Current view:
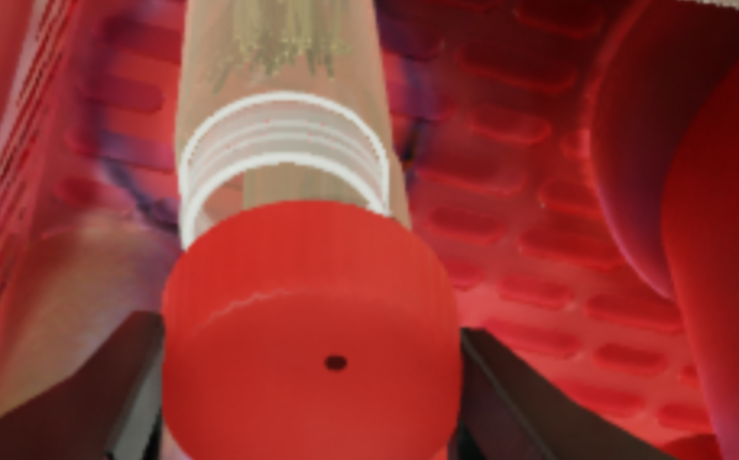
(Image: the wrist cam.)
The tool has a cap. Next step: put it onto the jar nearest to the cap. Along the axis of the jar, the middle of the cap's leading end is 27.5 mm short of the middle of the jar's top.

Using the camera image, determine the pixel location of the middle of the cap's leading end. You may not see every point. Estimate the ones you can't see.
(308, 315)
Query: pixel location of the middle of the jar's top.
(285, 239)
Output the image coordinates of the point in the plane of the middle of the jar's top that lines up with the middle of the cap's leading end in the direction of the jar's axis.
(303, 196)
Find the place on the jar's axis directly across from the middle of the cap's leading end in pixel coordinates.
(288, 360)
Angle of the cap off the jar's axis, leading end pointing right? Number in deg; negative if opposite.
1
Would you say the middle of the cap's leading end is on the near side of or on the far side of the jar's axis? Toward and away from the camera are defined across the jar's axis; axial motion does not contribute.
near side
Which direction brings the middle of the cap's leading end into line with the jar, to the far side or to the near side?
far side
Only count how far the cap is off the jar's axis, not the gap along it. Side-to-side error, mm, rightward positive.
3 mm
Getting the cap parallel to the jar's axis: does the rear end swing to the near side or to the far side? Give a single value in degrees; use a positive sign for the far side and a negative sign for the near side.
0
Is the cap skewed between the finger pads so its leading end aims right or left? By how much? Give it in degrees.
0°
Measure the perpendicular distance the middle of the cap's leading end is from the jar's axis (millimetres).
9
